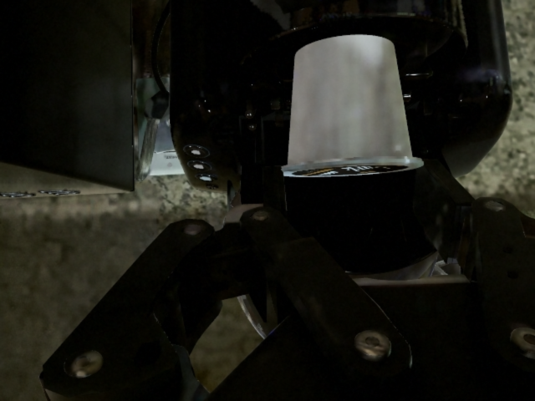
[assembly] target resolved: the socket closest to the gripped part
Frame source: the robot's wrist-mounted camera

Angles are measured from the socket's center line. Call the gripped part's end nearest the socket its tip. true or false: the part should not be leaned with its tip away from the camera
false
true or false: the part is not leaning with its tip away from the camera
true
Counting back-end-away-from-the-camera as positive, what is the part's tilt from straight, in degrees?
3.0 degrees
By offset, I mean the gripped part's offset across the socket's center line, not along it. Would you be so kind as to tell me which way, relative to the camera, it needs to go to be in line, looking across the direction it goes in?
Away from the camera
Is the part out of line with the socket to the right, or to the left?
left
